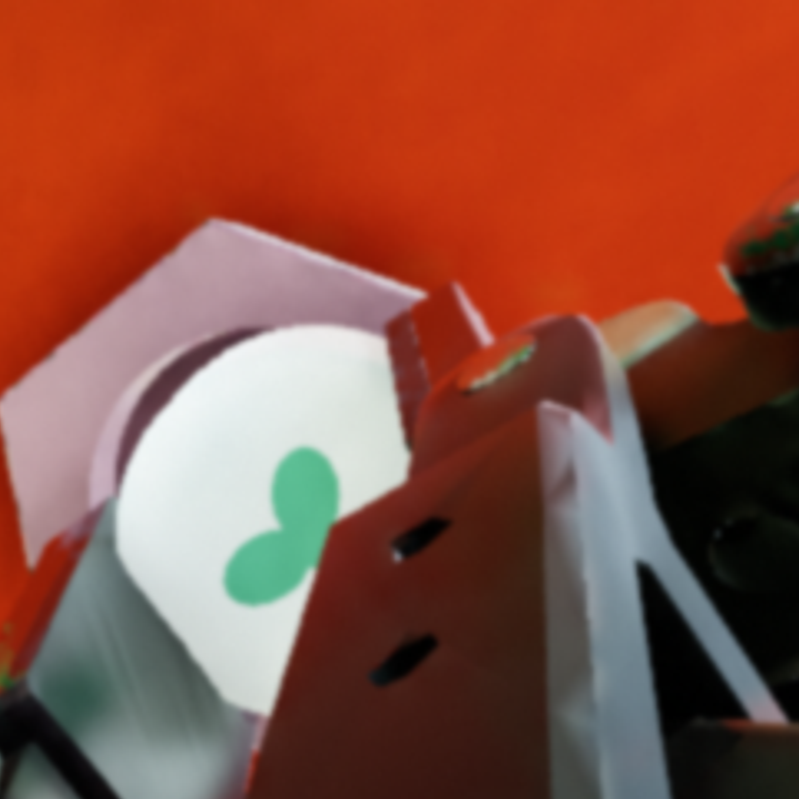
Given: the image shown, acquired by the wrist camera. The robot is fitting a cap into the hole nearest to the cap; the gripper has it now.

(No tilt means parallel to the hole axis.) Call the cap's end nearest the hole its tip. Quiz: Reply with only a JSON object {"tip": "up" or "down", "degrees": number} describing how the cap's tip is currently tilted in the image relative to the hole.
{"tip": "up", "degrees": 4.7}

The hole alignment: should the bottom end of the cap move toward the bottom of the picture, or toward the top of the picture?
Down

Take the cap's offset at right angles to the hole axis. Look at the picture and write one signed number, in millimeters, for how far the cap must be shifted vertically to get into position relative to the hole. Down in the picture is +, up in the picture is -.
+2 mm
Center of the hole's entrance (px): (259, 500)
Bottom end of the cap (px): (320, 495)
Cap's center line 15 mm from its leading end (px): (307, 537)
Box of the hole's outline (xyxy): [90, 329, 429, 666]
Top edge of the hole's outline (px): (257, 328)
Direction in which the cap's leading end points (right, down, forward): [-0.01, -0.18, 0.98]
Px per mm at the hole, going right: 10.6
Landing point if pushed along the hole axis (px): (330, 483)
